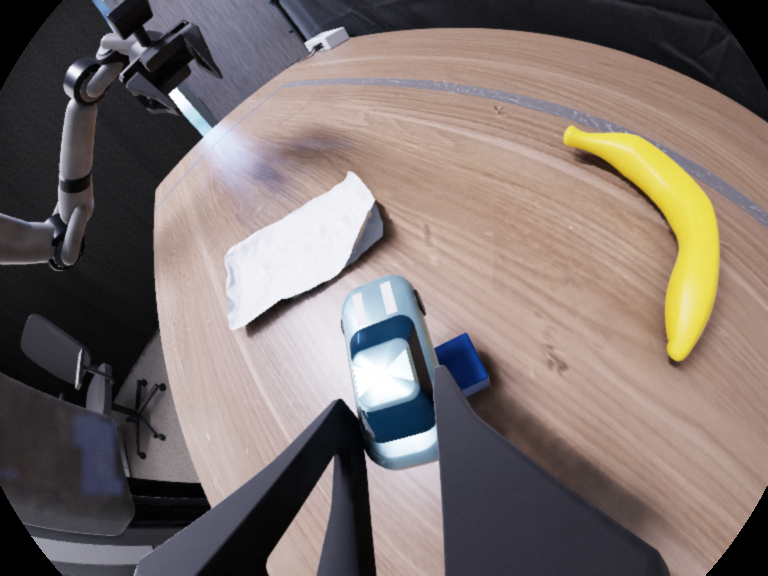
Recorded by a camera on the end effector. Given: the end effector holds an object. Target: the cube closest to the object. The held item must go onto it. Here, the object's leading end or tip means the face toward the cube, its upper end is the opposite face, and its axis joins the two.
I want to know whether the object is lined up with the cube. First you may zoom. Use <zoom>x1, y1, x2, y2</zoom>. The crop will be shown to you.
<zoom>310, 260, 550, 500</zoom>
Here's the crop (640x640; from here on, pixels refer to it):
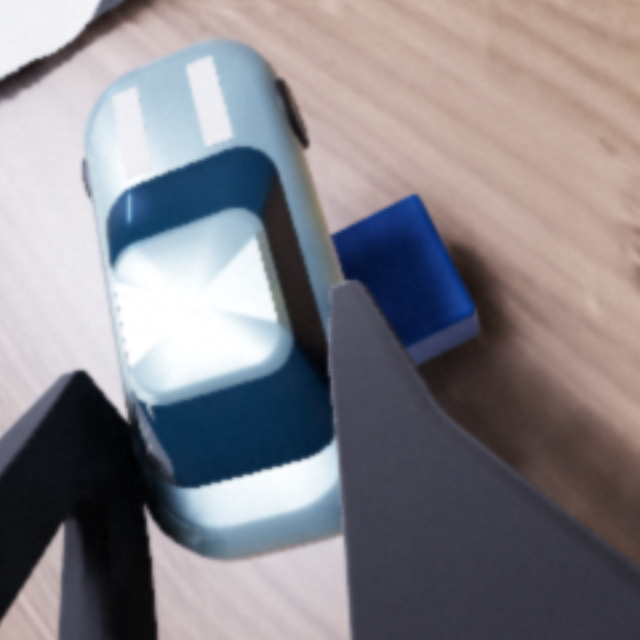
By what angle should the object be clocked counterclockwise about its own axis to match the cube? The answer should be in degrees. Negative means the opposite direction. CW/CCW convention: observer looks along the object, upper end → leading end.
6.7
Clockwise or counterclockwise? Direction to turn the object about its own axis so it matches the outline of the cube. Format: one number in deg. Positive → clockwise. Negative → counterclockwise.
-6.7
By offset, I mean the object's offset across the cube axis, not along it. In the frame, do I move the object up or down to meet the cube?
up
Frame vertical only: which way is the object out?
Toward the bottom
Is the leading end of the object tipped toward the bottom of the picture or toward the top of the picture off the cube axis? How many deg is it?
Down, 2.4°
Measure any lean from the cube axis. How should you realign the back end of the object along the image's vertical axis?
Tilt it down
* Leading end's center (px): [238, 293]
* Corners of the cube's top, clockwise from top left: [290, 251], [416, 187], [480, 310], [345, 377]
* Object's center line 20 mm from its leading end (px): [184, 250]
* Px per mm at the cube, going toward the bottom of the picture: 5.4
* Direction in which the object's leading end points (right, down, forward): [0.37, 0.49, 0.79]
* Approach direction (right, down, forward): [0.37, 0.45, 0.81]
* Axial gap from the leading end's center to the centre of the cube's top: 33.6 mm
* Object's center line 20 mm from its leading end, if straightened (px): [184, 257]
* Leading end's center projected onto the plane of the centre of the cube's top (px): [299, 332]
